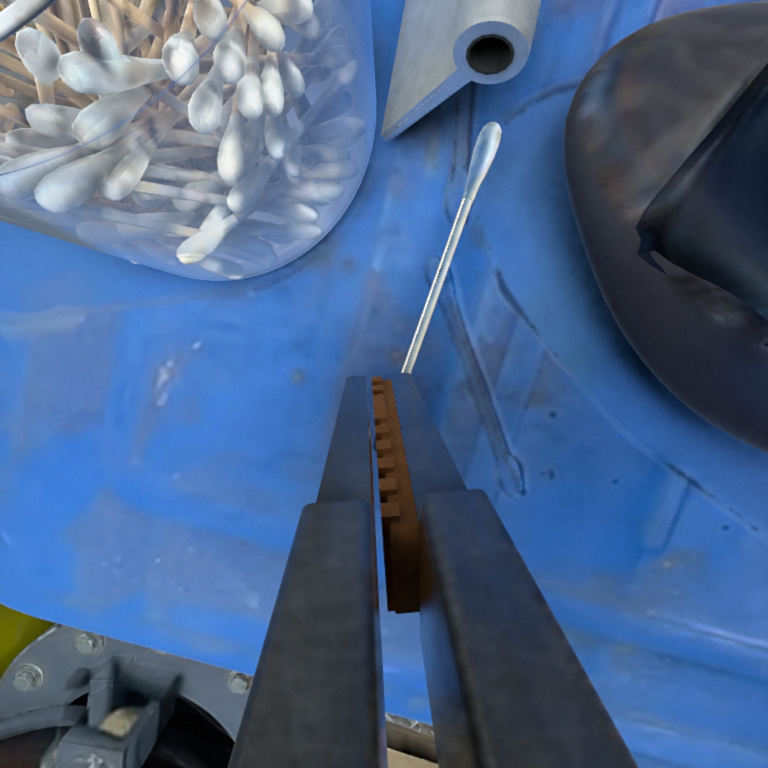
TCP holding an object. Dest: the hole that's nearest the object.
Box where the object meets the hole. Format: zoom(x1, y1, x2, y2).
zoom(330, 0, 700, 370)
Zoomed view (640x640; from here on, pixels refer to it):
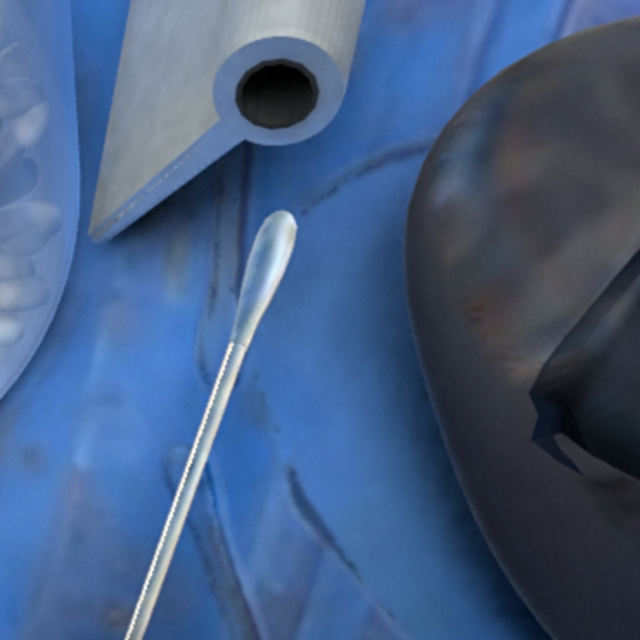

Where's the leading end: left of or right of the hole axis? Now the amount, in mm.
Right, 3.5 mm

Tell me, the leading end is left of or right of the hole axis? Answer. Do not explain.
Right

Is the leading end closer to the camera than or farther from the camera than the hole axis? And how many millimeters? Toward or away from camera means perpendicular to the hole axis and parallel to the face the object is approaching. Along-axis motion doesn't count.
Farther, 8.3 mm

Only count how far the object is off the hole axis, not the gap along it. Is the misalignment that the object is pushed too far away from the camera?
Yes

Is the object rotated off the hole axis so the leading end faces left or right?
Right

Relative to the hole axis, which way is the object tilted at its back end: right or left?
Left
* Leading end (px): [284, 215]
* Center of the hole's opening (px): [276, 96]
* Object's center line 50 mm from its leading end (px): [138, 627]
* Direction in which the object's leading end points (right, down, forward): [0.32, -0.94, -0.13]
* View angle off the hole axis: 52°

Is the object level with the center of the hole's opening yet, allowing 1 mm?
No
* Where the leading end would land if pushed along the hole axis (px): [296, 160]
